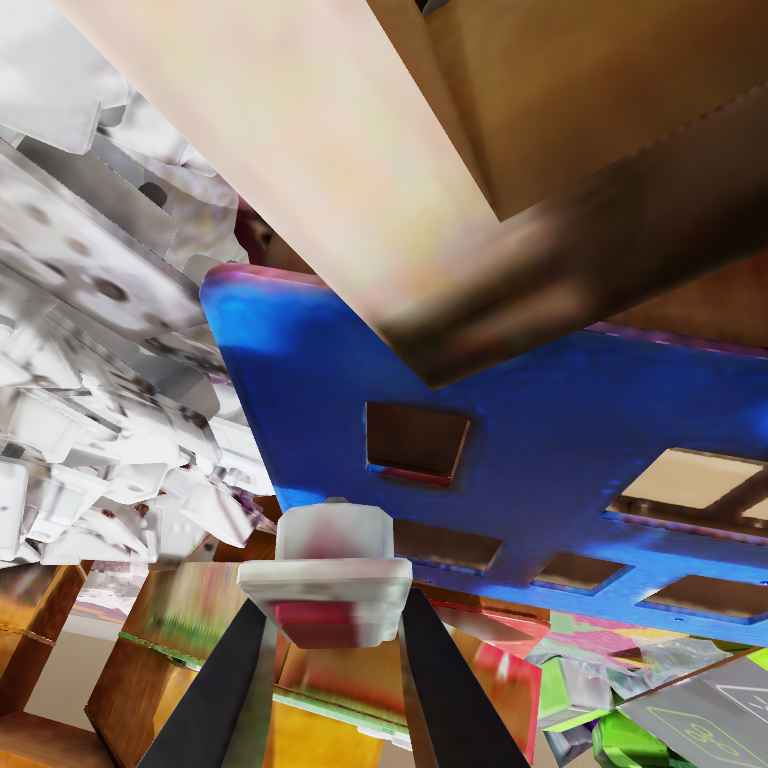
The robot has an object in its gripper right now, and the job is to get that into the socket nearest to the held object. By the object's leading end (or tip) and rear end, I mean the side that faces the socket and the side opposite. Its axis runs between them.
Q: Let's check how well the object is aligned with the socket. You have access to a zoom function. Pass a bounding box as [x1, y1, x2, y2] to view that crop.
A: [140, 340, 540, 740]
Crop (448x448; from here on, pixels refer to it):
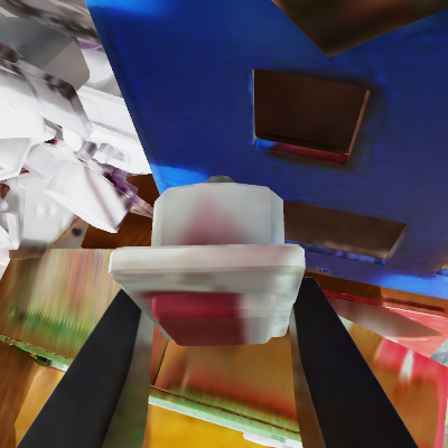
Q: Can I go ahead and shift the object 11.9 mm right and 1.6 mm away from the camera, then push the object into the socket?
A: No. Tilt the object's rear end 12.7° left, pivoting on its leading end. Then make that move, and guide it straight in.
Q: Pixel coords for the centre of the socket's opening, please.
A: (304, 121)
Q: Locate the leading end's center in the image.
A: (221, 193)
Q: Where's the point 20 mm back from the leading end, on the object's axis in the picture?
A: (220, 320)
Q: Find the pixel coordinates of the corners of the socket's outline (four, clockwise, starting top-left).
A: (251, 67), (371, 88), (347, 164), (253, 146)
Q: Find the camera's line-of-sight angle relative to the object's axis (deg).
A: 70.8°
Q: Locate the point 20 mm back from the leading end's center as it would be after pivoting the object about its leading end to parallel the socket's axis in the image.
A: (191, 317)
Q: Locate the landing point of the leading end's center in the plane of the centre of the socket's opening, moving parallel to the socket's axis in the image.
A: (243, 104)
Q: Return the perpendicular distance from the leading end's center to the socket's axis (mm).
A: 12.0 mm
